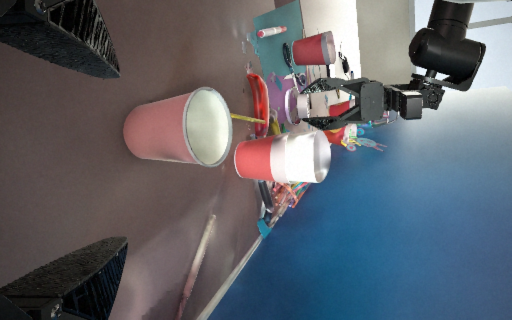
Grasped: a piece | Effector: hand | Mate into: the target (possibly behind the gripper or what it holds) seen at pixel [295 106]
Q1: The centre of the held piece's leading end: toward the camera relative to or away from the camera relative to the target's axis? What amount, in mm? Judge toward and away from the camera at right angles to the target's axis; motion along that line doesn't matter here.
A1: Unclear from this view: probably between 17.0 mm toward and 12.0 mm away. A closer look or another angle would help.
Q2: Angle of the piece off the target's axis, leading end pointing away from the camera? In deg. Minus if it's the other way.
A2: -11
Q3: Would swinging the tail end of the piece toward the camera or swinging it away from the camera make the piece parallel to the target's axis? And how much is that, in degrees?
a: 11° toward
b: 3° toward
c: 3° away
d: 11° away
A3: a
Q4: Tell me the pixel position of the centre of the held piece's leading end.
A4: [298, 106]
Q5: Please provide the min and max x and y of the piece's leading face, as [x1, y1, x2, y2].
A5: [297, 94, 300, 118]
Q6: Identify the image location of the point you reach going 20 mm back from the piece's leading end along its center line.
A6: [307, 105]
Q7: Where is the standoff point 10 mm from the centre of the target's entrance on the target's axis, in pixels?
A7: [300, 106]
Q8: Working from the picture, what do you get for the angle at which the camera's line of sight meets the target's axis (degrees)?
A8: 71°
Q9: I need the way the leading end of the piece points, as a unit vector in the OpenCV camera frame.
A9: [-0.97, 0.02, 0.25]
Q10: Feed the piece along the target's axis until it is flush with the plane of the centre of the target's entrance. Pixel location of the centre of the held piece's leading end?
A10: [296, 106]
